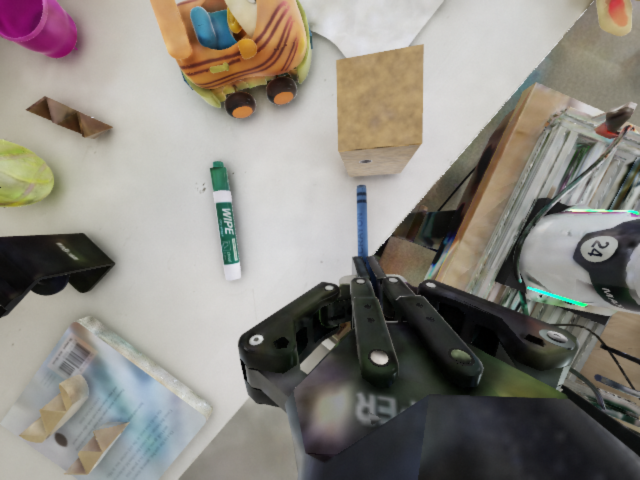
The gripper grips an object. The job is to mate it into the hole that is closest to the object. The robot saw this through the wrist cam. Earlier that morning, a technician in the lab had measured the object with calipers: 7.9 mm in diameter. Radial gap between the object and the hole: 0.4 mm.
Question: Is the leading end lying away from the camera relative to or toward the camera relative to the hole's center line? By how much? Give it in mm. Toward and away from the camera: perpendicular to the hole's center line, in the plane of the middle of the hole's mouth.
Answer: Hard to tell from this view: probably between 10.0 mm toward and 4.0 mm away. I'd look again from closer, or from another side.
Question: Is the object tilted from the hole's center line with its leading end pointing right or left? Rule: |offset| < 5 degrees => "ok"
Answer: ok
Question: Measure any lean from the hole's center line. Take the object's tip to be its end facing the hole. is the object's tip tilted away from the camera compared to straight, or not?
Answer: yes
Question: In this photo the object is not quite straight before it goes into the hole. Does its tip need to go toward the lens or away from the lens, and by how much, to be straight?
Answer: Toward the lens, 10°
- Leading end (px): [361, 185]
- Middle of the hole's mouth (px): [365, 161]
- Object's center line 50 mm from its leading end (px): [362, 249]
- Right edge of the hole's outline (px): [371, 161]
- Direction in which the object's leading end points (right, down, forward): [-0.01, -1.00, 0.09]
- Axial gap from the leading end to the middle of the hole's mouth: 18.5 mm
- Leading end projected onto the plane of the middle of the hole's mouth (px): [361, 161]
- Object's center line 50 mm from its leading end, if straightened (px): [362, 248]
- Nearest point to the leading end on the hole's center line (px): [365, 185]
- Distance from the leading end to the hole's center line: 3.5 mm
